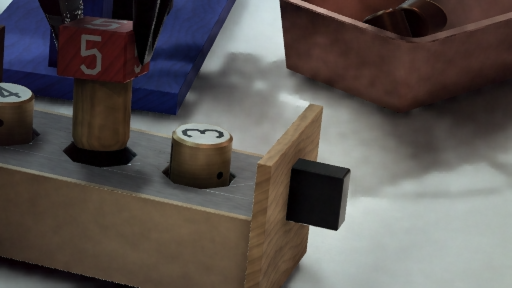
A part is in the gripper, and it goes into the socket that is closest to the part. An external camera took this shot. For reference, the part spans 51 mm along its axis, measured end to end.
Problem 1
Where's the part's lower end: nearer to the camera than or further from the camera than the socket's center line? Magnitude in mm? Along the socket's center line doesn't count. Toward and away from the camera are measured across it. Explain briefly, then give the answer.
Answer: Bottom at [100, 145], socket at [99, 153]
Gap along the axis ≈ 4.5 mm
Pushed straight in, it lands at [99, 155]
Its miss has a component of 2.4 px nearer to the camera
Scale that way ≈ 0.92 px/mm
Offset = 2.4 / 0.92 = 2.6 mm
Final answer: nearer, 2.6 mm
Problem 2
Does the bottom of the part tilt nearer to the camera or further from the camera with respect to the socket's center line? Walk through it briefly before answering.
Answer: If it were straight, the part would be seen about 68° from end-on
It's seen about 77° from end-on
Its top leans 77 - 68 = 9° further from the camera, so its bottom points nearer to the camera
Final answer: nearer
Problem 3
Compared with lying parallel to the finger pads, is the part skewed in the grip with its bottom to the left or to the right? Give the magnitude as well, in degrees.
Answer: right, 1 degree
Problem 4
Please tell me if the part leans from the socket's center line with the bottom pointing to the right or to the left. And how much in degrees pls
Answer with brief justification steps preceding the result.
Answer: Bottom at [100, 145]
50 mm back along its center line: [105, 26]
If it were straight, that would be at [108, 31]
The difference has a component of 3.6 px to the left
At about 2.46 px/mm, that's 3.6 / 2.46 = 1.5 mm
Its top leans asin(1.5 / 50) = 2° that way, so its bottom points to the right
Final answer: right, 2 degrees
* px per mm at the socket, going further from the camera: 0.9
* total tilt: 10 degrees
